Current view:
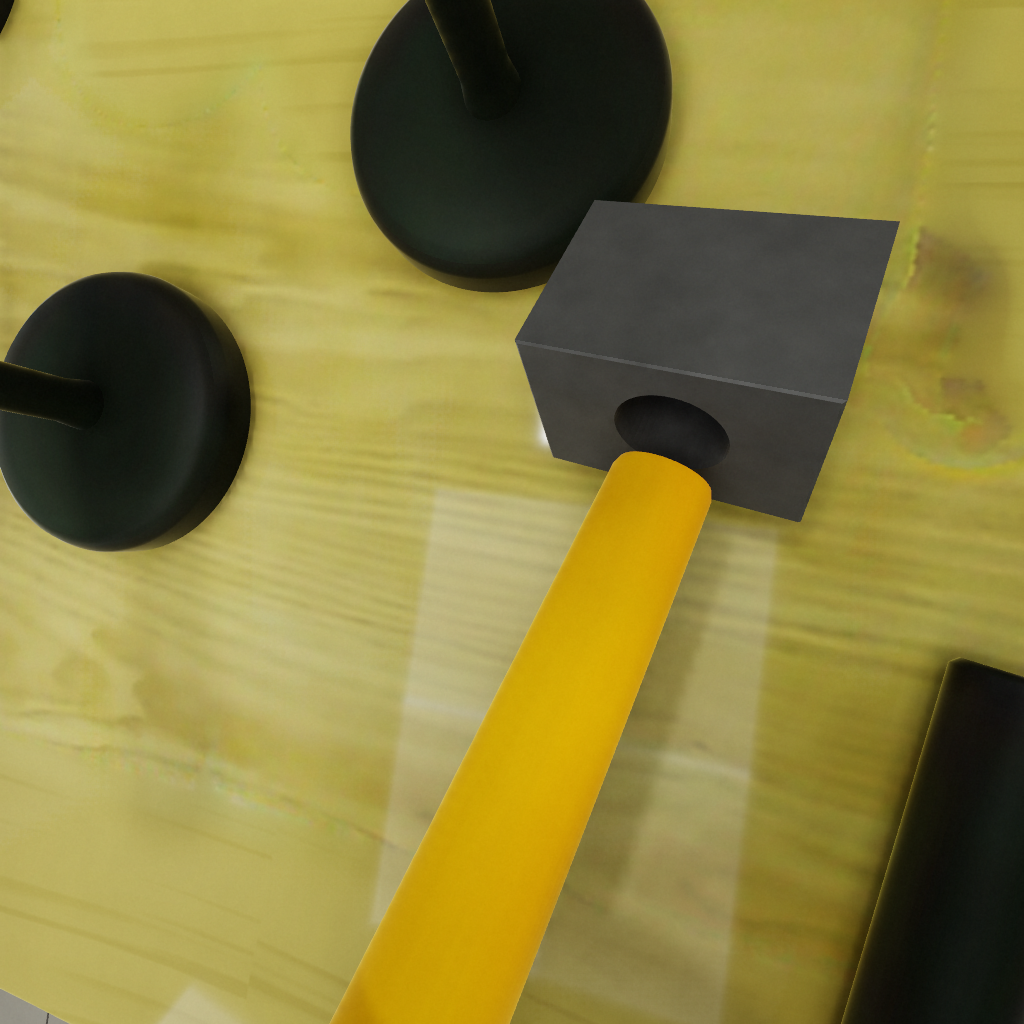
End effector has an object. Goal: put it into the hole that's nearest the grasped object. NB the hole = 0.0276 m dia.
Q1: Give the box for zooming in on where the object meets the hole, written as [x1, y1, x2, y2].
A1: [380, 370, 960, 950]
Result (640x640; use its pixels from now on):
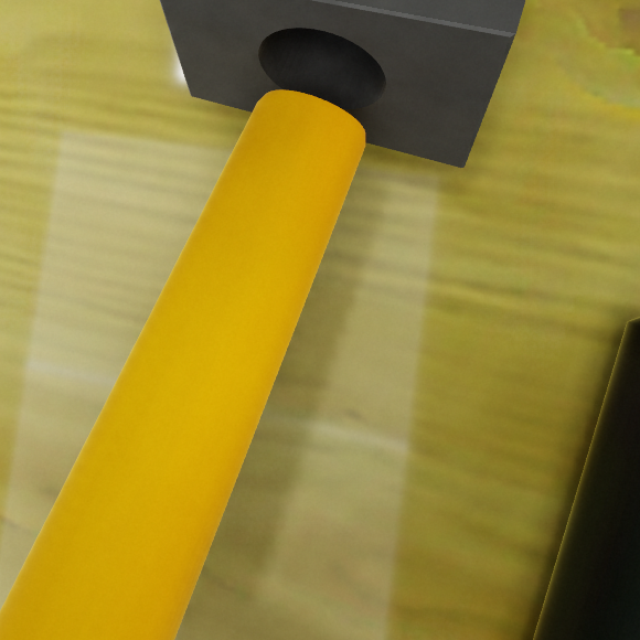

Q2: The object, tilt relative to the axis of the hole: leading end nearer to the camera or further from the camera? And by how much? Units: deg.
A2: 8 degrees nearer

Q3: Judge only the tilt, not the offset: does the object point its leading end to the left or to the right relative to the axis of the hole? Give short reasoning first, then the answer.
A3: Leading end at (314, 114)
50 mm back along its center line: (218, 329)
If it were straight, that would be at (226, 329)
The difference has a component of 7.1 px to the left
At about 5.23 px/mm, that's 7.1 / 5.23 = 1.4 mm
Its tail end leans asin(1.4 / 50) = 2° that way, so its leading end points to the right
Answer: right

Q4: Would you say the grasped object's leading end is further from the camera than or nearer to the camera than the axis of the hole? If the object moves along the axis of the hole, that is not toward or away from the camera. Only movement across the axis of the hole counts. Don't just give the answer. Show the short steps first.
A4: Leading end at (314, 114), hole at (319, 71)
Gap along the axis ≈ 7.0 mm
Pushed straight in, it lands at (325, 88)
Its miss has a component of 14.7 px further from the camera
Scale that way ≈ 2.53 px/mm
Offset = 14.7 / 2.53 = 5.8 mm
Answer: further

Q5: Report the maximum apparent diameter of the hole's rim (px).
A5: 133

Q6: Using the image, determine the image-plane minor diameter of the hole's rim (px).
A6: 73

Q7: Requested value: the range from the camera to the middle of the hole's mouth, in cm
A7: 14.5 cm

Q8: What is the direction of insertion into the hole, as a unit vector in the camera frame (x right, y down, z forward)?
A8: [0.42, -0.84, 0.35]

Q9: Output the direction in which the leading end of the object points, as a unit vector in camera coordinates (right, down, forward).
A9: [0.44, -0.88, 0.20]
